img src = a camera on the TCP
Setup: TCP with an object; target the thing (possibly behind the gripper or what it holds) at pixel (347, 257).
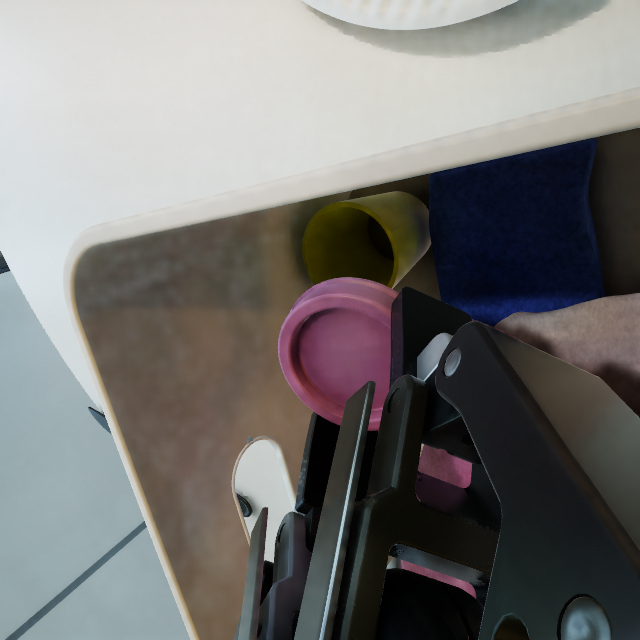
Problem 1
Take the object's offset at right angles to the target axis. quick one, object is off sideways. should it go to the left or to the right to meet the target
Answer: to the left
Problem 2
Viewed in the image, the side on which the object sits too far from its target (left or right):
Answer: Right
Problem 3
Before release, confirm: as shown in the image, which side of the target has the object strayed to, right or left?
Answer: Right
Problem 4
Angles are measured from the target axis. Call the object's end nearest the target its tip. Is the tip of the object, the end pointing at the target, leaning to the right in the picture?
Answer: No
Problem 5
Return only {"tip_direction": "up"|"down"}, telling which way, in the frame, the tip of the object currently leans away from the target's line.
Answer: {"tip_direction": "up"}
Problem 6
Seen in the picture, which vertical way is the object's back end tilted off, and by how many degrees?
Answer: Down, 5°
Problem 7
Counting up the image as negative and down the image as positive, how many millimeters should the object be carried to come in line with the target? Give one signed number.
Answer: -10 mm
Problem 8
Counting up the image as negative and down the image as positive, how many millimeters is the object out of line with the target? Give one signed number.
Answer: +10 mm
